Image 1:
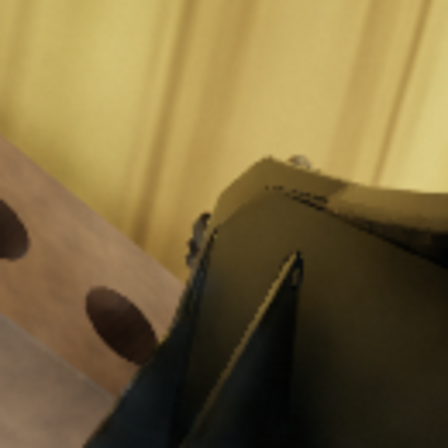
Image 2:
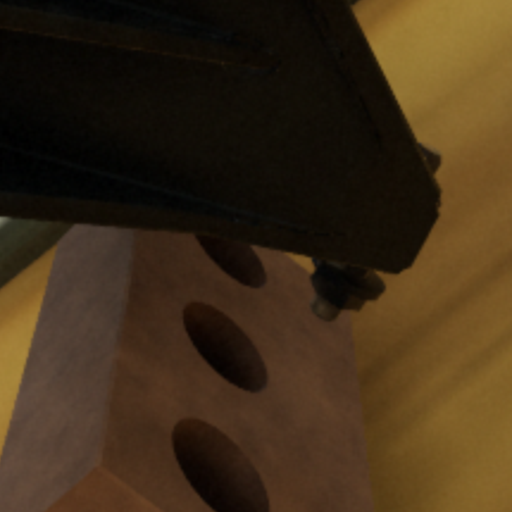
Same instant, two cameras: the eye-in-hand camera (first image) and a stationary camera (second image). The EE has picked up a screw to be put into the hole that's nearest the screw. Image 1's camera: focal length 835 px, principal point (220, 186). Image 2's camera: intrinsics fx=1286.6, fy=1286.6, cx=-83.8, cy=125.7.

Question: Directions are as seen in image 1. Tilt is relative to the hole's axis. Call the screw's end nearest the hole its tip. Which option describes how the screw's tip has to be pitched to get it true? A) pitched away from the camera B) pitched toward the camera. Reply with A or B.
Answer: B
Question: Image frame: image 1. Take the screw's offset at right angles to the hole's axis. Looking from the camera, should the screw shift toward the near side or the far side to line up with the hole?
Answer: Near side
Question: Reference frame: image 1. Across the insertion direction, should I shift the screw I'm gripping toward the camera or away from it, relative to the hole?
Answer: I should shift it toward the camera.
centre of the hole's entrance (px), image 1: (123, 325)
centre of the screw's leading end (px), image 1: (193, 264)
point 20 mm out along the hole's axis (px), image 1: (207, 247)
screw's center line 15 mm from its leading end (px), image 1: (251, 211)
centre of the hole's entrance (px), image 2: (225, 345)
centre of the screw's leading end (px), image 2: (321, 313)
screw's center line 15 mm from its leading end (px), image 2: (380, 225)
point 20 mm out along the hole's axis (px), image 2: (325, 258)
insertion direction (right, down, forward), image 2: [-0.57, 0.68, 0.47]
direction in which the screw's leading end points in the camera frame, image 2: [-0.39, 0.83, 0.40]
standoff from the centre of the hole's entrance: 14.2 mm
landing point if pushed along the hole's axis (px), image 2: (250, 374)
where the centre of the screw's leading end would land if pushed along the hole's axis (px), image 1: (136, 317)
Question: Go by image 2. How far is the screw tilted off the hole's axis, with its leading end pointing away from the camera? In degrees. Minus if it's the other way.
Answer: +1
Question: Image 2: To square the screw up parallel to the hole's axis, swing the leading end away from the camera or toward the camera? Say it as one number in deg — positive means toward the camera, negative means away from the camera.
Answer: +1
